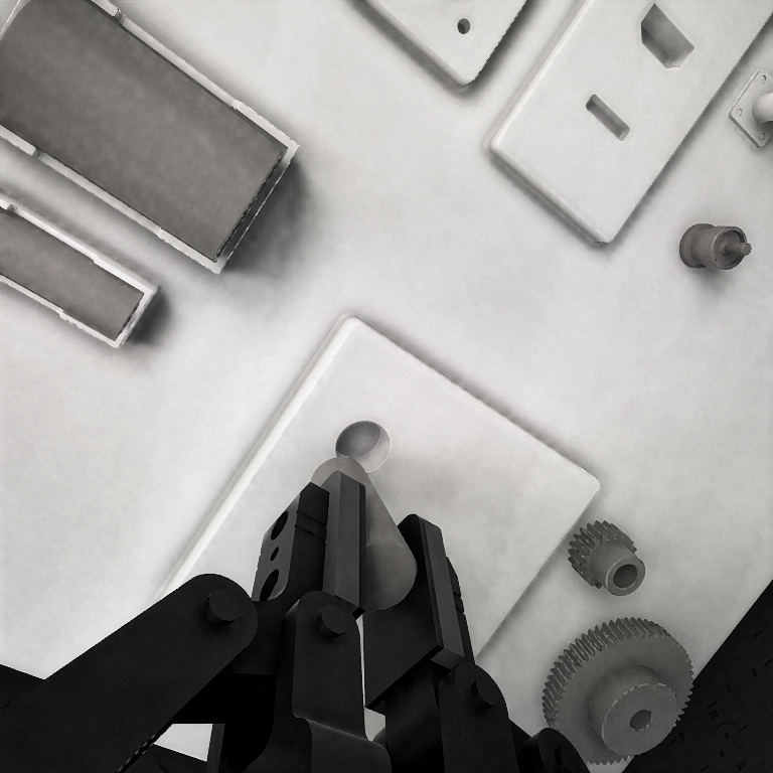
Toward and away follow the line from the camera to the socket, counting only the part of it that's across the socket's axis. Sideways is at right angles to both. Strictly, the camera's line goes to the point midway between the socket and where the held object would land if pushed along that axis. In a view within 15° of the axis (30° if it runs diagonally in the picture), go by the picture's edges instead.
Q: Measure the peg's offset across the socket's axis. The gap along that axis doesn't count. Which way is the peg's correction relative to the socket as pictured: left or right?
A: Right
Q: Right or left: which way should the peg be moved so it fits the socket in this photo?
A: right
